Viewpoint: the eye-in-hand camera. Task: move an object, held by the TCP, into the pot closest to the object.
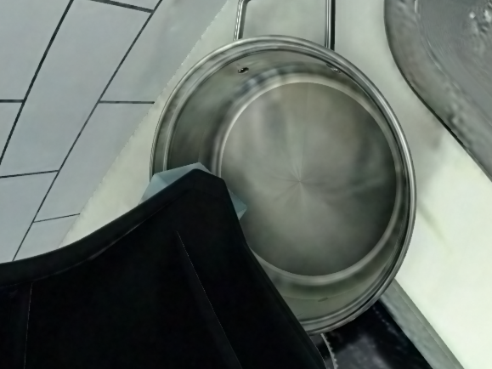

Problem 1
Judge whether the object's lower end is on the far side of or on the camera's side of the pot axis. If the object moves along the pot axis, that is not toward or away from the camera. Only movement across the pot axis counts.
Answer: far side
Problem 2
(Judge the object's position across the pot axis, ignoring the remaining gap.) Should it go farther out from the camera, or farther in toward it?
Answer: Farther in toward the camera, 20 mm.
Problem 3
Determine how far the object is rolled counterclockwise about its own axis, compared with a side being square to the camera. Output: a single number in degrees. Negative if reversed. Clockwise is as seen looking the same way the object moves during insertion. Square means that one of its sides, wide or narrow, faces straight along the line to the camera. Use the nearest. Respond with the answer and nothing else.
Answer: +27.5
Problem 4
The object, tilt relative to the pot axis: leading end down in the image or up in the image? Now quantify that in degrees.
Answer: 4.8° up
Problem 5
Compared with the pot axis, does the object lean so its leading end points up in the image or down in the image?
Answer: up
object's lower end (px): (207,208)
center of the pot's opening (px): (258,193)
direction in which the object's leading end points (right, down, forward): [0.56, -0.10, 0.82]
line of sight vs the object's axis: 39.0°
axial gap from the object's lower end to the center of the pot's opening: 2 mm
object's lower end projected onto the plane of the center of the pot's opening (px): (211,207)
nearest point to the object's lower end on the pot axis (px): (254,194)
